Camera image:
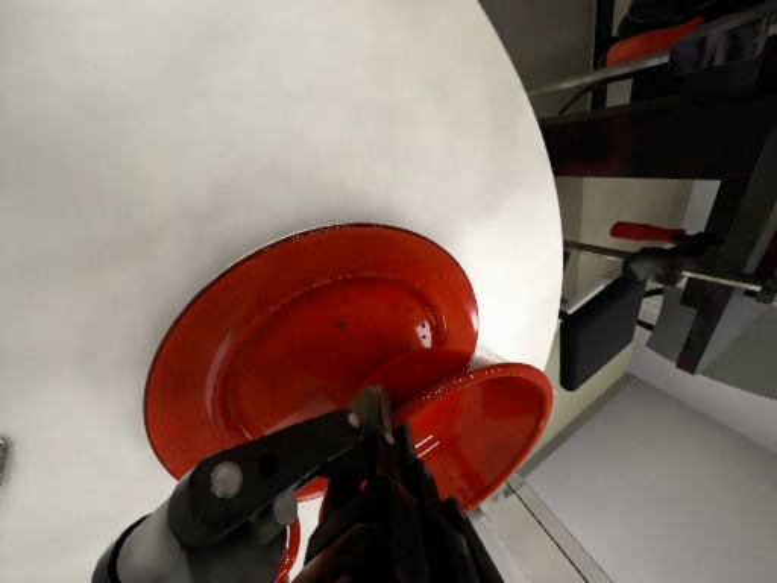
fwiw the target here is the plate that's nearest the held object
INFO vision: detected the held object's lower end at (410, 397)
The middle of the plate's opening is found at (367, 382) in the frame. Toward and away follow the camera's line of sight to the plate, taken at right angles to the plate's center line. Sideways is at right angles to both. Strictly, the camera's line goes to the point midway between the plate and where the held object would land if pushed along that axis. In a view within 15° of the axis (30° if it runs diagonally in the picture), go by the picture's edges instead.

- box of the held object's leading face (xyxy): [350, 346, 462, 441]
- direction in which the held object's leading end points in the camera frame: [-0.38, -0.43, 0.82]
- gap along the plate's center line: 24.8 mm
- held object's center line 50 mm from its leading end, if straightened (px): (448, 451)
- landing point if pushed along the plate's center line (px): (396, 377)
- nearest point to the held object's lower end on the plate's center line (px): (379, 404)
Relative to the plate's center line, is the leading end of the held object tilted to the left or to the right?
right
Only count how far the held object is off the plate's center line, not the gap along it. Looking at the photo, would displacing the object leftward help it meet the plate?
Yes
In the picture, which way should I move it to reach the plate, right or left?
left
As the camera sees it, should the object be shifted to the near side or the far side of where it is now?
the near side
